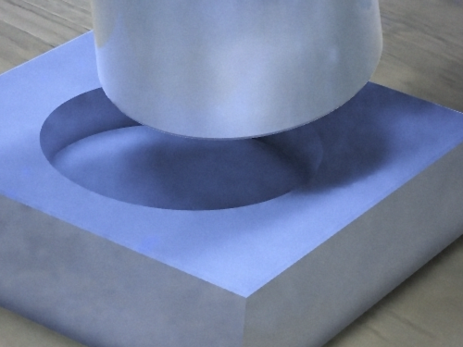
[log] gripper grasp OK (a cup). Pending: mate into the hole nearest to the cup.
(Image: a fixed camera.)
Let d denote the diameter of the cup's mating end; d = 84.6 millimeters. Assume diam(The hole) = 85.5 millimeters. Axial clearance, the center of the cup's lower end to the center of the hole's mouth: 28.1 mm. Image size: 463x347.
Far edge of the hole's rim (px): [187, 79]
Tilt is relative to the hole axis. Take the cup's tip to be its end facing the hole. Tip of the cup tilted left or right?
Right
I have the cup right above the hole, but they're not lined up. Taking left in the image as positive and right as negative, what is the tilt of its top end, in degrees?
9°
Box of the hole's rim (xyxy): [40, 79, 322, 210]
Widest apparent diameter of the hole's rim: 282 px
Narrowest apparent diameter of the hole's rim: 130 px
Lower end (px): [239, 53]
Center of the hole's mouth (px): [181, 140]
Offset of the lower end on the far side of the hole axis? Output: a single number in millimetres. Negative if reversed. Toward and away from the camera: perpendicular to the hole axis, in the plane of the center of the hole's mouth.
+3.8
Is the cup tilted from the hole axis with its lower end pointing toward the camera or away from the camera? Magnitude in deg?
Away, 11°
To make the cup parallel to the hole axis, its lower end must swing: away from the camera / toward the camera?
Toward
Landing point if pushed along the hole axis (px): [232, 138]
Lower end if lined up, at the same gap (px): [187, 55]
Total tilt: 14°
